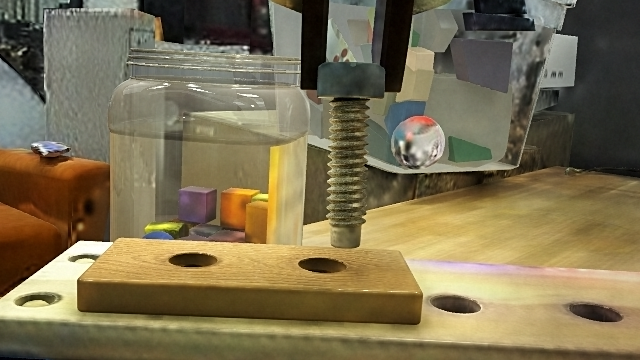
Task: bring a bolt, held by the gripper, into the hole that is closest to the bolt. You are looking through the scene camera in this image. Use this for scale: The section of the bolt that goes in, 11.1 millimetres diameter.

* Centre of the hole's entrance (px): (322, 265)
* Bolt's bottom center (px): (345, 246)
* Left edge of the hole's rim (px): (298, 263)
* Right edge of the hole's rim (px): (346, 266)
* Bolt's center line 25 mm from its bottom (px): (348, 158)
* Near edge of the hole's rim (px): (322, 272)
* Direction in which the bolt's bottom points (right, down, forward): [-0.03, 1.00, 0.09]
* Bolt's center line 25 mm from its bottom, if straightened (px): (350, 159)
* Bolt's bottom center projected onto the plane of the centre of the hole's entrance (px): (344, 265)
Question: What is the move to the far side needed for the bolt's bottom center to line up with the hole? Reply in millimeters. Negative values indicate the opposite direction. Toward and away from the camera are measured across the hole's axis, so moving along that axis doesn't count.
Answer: -0.7
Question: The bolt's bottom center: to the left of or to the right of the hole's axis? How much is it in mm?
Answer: Right, 6.0 mm
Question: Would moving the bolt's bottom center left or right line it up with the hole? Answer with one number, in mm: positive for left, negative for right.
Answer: 6.0
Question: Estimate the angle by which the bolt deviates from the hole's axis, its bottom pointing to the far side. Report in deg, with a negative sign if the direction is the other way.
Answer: -5.0
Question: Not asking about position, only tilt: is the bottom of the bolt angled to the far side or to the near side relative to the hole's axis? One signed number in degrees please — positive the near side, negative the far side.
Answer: 5.0
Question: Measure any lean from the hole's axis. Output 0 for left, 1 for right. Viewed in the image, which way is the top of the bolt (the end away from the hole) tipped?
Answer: 0
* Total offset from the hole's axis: 6.1 mm
